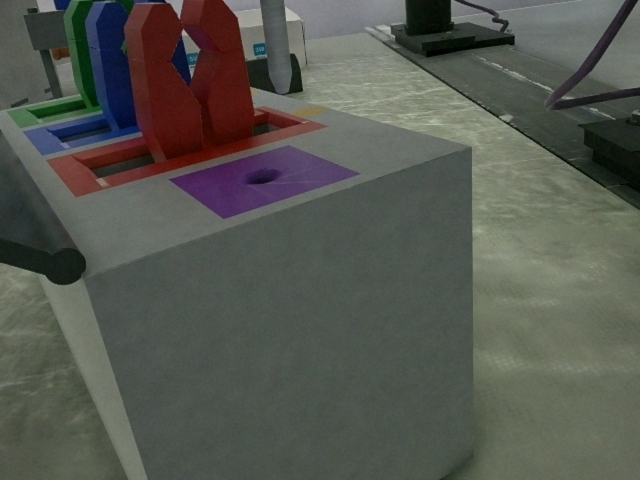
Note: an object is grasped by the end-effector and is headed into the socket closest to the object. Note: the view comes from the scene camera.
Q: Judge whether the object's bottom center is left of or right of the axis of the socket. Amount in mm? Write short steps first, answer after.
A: Bottom at (282, 92), socket at (260, 176)
Gap along the axis ≈ 18.6 mm
Pushed straight in, it lands at (293, 171)
Its miss has a component of 33.2 px right
Scale that way ≈ 4.25 px/mm
Offset = 33.2 / 4.25 = 7.8 mm
Final answer: Right, 7.8 mm

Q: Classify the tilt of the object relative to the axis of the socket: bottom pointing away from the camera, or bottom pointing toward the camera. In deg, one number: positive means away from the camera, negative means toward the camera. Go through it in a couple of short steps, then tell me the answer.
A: If it were straight, the object would be seen about 78° from end-on
It's seen about 75° from end-on
Its rear end leans 78 - 75 = 3° toward the camera, so its bottom points away from the camera
Final answer: 3
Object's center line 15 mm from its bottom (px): (274, 22)
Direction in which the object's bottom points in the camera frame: [0.09, 0.87, 0.48]
